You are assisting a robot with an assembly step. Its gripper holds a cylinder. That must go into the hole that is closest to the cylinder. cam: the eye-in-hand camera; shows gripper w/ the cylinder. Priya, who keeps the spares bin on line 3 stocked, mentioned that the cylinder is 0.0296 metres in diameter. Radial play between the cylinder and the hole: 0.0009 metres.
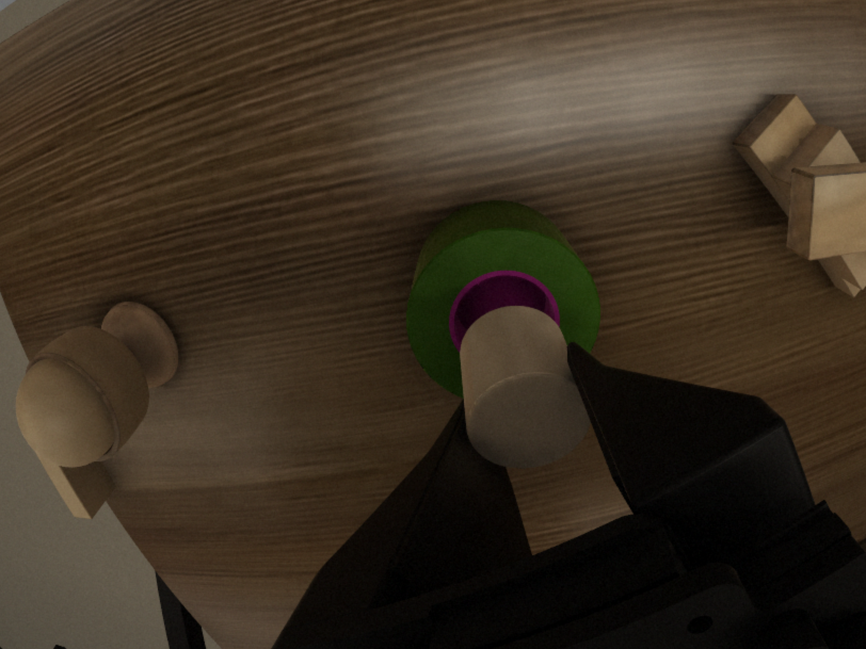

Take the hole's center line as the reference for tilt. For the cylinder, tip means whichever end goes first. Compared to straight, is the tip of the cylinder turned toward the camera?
Yes
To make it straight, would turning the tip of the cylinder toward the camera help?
No
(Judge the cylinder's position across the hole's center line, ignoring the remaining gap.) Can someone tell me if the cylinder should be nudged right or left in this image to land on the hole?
It should be nudged left.
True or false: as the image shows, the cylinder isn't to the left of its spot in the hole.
True
